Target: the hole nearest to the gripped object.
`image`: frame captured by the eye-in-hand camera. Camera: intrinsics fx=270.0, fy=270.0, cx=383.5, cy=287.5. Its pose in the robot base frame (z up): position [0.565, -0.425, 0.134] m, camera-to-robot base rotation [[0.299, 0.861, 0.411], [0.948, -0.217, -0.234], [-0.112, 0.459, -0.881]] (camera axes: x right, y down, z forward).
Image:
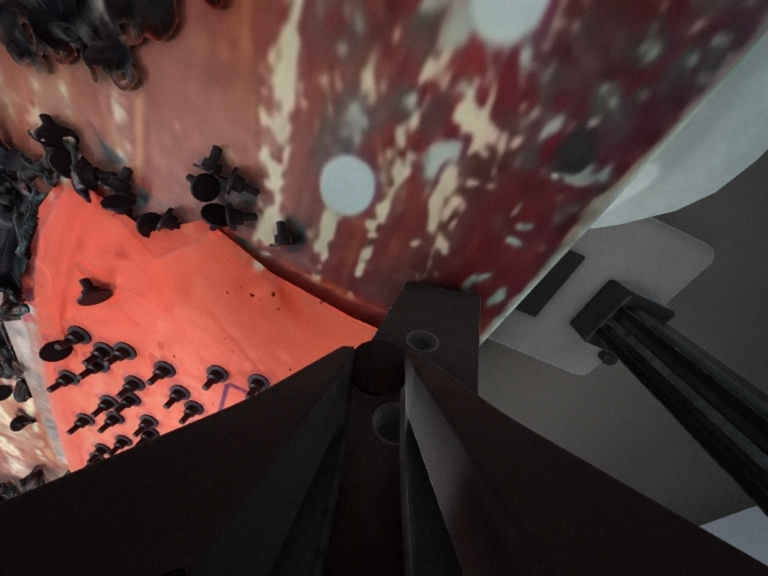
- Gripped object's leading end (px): (376, 393)
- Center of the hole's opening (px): (395, 421)
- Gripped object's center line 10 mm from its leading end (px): (378, 371)
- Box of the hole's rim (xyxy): [374, 404, 416, 442]
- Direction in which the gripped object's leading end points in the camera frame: [-0.07, 0.77, 0.64]
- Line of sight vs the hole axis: 36°
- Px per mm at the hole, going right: 3.8
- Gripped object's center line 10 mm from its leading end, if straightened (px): (378, 364)
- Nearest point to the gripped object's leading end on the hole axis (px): (398, 400)
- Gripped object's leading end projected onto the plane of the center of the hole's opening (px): (374, 415)
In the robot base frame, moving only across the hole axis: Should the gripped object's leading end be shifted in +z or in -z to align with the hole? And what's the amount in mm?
+z, 1 mm
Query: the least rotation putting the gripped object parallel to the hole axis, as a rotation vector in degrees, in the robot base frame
[-4, -11, 1]
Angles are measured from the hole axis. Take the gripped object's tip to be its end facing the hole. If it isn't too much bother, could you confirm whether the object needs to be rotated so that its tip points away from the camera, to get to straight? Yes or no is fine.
No
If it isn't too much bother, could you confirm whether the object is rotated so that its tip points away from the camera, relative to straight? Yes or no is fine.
Yes
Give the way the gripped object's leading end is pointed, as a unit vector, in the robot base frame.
[0.90, -0.38, -0.20]
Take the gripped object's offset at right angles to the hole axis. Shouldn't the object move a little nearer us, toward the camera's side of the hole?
Yes
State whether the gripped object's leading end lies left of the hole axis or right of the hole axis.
Left
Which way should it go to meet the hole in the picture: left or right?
Right
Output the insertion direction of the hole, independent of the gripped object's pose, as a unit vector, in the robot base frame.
[0.93, -0.37, 0.00]
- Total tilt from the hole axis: 12°
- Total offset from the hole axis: 6 mm
